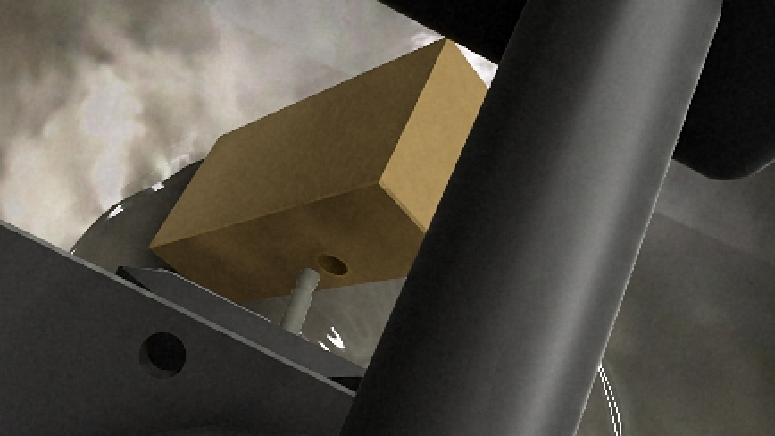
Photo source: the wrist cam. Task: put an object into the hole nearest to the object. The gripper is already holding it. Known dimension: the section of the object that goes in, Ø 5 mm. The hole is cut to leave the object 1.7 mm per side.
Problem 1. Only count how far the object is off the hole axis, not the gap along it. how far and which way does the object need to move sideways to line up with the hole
4 mm right
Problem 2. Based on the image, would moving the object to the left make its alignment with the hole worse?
Yes
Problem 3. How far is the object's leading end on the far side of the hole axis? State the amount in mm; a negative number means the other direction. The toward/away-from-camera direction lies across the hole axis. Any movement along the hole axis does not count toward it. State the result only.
-4
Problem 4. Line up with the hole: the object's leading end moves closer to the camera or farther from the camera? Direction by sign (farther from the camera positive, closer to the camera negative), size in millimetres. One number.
4
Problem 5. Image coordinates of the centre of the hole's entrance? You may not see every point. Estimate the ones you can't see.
(332, 265)
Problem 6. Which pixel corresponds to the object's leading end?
(310, 273)
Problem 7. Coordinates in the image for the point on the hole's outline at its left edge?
(317, 257)
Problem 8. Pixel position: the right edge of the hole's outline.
(347, 272)
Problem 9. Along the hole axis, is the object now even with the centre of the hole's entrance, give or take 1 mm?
no
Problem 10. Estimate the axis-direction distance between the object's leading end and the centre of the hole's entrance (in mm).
7
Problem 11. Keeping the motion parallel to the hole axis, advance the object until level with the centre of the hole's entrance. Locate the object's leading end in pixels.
(321, 250)
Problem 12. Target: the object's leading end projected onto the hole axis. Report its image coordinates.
(321, 288)
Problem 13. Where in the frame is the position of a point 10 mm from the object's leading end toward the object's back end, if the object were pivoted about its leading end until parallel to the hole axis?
(293, 307)
